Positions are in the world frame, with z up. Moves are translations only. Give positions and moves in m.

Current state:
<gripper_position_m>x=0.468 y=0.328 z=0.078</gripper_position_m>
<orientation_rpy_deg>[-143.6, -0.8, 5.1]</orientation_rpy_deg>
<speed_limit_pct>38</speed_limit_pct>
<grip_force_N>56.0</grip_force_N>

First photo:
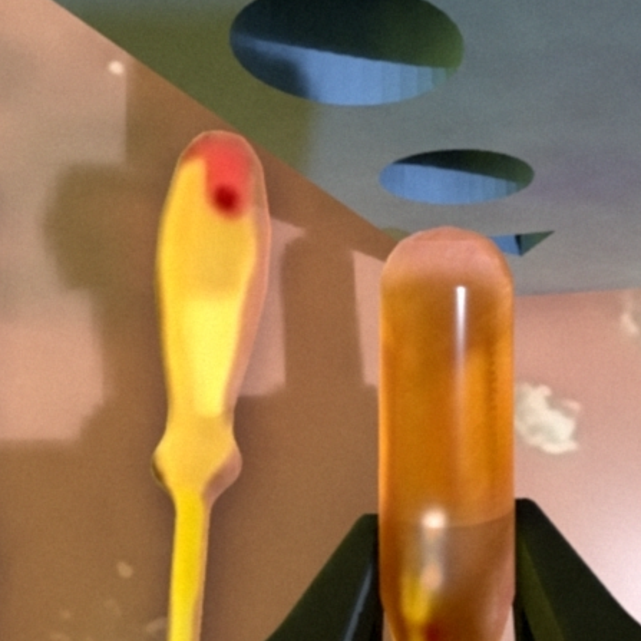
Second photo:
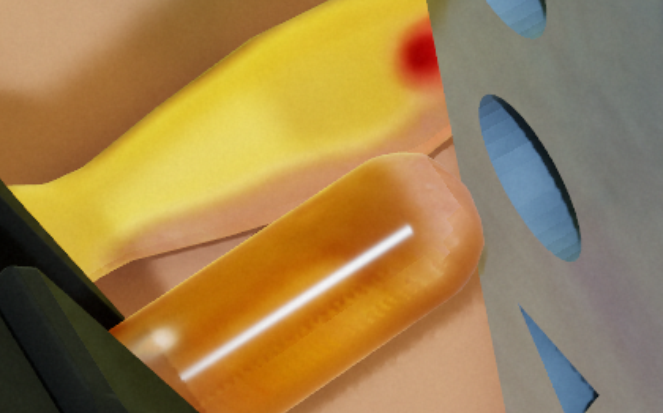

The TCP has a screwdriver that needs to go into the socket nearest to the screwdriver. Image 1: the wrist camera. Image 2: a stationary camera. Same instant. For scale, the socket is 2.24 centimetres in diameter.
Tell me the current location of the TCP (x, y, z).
x=0.468 y=0.328 z=0.078
